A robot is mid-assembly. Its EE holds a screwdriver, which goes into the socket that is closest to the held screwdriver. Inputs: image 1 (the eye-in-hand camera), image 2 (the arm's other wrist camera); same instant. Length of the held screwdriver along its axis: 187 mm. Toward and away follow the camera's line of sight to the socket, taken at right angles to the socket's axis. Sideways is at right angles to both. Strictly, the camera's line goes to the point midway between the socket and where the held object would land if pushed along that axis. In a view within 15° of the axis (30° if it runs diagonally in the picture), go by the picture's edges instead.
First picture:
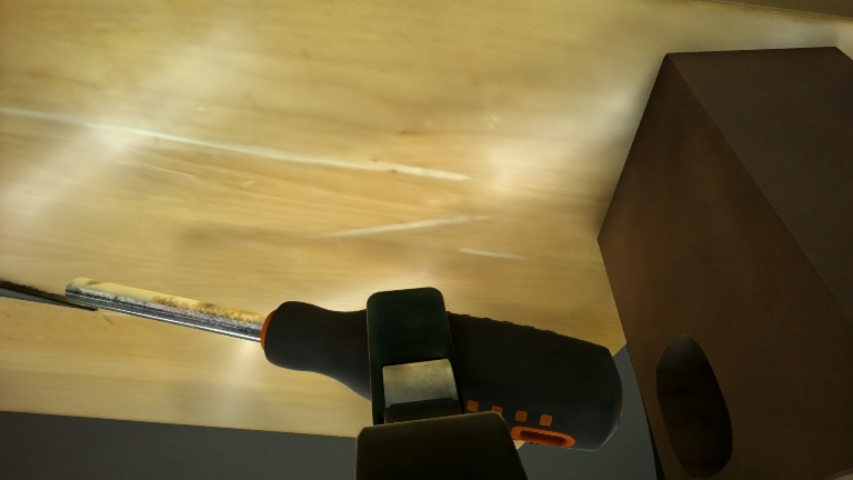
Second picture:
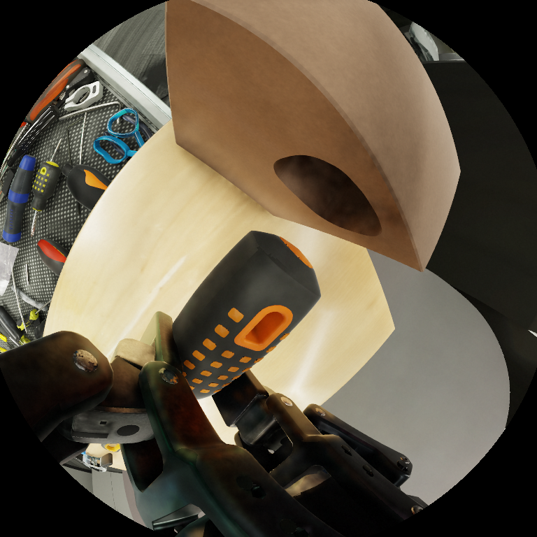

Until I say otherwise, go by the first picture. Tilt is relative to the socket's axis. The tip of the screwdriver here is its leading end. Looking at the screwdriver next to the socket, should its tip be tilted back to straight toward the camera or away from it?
Its tip should be tilted back away from the camera.
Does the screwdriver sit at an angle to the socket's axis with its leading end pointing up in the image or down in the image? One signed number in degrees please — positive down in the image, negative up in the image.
10.6
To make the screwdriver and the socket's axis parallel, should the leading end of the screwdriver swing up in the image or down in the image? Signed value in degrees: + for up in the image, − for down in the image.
10.6
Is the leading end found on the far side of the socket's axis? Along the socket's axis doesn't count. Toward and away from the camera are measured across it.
Yes
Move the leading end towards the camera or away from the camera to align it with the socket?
Towards
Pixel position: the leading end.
[619, 402]
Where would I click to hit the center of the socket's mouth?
[688, 405]
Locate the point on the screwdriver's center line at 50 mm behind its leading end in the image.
[446, 366]
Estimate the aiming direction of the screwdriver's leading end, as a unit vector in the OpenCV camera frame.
[0.97, 0.15, -0.18]
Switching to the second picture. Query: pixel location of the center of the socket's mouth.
[325, 198]
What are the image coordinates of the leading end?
[298, 249]
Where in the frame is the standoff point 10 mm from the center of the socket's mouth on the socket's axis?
[306, 225]
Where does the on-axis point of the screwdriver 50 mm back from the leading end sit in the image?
[206, 346]
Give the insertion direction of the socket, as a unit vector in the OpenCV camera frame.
[0.58, -0.81, -0.08]
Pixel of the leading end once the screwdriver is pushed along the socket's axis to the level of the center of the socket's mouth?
[328, 205]
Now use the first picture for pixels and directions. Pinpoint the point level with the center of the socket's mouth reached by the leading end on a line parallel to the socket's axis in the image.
[680, 403]
